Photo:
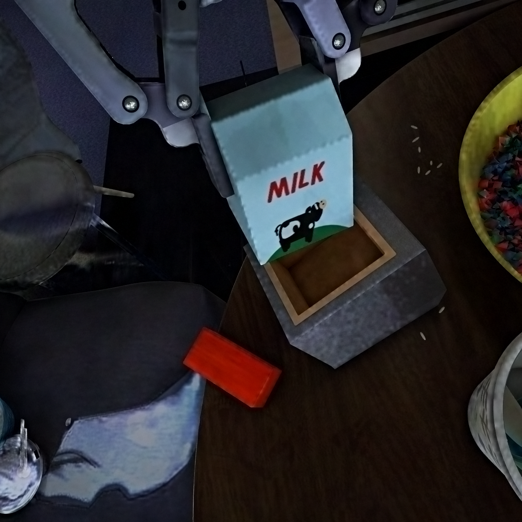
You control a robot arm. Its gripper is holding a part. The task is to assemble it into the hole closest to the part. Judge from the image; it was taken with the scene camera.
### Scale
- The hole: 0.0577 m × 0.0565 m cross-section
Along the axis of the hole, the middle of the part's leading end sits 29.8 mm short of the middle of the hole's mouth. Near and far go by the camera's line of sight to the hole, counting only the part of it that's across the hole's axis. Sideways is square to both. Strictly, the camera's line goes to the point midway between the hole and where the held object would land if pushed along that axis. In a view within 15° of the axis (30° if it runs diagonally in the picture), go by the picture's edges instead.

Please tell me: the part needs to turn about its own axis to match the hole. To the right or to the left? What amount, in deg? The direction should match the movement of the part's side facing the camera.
1° left
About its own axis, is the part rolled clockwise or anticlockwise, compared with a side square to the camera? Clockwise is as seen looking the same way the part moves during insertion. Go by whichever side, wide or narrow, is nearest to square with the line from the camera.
Anticlockwise
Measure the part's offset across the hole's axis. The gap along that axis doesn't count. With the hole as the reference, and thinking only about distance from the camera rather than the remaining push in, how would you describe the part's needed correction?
Closer to the camera
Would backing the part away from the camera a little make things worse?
Yes
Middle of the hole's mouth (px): [316, 250]
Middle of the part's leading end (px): [287, 215]
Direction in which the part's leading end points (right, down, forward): [0.19, 0.62, 0.76]
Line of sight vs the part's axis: 46°
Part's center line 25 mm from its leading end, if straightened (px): [263, 190]
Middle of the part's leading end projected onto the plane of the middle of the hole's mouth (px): [311, 240]
